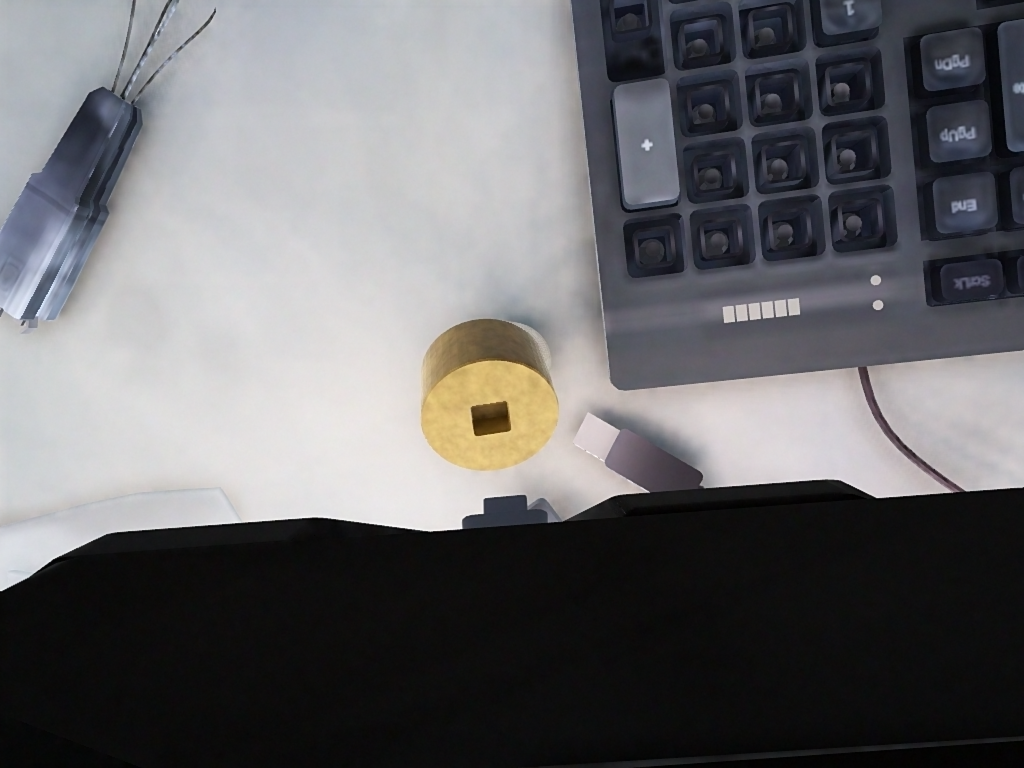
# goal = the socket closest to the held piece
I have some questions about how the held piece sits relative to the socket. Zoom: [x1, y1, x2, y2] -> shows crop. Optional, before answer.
[410, 350, 630, 570]
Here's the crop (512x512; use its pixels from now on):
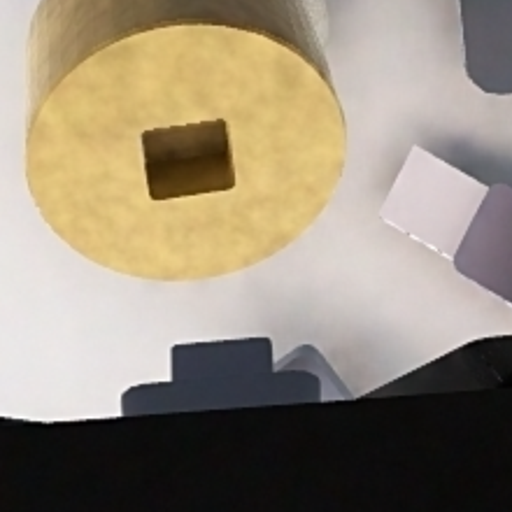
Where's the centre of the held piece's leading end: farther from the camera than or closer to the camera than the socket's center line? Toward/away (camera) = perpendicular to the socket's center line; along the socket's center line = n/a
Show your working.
Leading end at (224, 370), socket at (188, 160)
Gap along the axis ≈ 34.8 mm
Pushed straight in, it lands at (186, 134)
Its miss has a component of 26.1 px closer to the camera
Scale that way ≈ 7.5 px/mm
Offset = 26.1 / 7.5 = 3.5 mm
Answer: closer
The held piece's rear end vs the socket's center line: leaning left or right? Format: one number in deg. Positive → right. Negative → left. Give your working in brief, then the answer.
Leading end at (224, 370)
10 mm back along its center line: (229, 473)
If it were straight, that would be at (239, 460)
The difference has a component of 11.2 px left
At about 12.44 px/mm, that's 11.2 / 12.44 = 0.9 mm
Its rear end leans asin(0.9 / 10) = 5° that way, so its leading end points right
Answer: -5
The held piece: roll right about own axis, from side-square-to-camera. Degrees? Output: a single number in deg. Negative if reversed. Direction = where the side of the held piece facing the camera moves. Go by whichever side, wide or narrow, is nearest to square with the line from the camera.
-3
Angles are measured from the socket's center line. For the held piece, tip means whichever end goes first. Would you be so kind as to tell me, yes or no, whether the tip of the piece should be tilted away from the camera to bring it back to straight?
Yes
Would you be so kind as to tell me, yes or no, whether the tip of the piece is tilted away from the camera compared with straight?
No
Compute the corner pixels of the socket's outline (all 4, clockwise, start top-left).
(138, 131), (228, 118), (236, 188), (149, 202)
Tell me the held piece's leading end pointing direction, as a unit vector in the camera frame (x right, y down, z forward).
[-0.05, -0.68, 0.73]
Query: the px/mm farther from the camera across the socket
7.4
